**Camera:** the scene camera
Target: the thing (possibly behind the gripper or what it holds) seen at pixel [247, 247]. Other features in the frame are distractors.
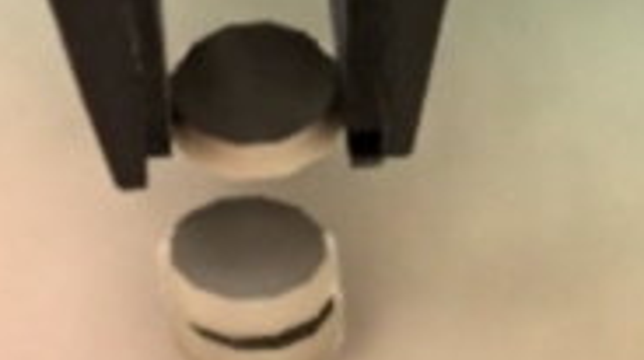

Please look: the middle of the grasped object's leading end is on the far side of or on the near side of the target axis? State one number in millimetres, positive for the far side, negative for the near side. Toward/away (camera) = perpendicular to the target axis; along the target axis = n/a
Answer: 3.9
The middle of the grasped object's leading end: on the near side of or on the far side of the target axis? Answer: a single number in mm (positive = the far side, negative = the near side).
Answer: 3.9
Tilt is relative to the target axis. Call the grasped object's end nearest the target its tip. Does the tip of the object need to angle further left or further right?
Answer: Further left
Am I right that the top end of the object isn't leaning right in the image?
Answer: Yes
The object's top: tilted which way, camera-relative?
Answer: Toward the camera.
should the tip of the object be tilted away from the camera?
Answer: no
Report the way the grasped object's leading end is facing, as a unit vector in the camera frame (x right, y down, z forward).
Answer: [0.21, 0.57, 0.79]
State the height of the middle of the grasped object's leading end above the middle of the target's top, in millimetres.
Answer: 12.5
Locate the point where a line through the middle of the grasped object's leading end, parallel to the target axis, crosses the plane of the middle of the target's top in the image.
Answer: (254, 218)
